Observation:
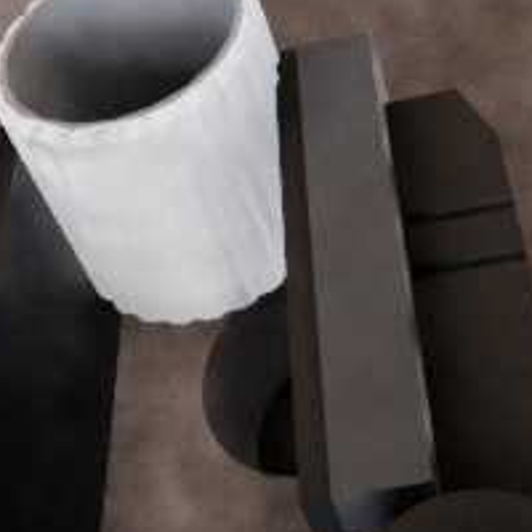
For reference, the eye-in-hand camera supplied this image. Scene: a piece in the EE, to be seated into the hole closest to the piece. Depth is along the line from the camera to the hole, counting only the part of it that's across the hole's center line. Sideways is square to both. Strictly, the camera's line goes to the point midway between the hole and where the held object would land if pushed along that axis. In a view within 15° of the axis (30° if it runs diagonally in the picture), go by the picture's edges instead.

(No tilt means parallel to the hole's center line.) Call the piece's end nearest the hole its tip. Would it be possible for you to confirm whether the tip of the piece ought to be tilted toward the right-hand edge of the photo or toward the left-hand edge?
It ought to be tilted toward the right-hand edge.
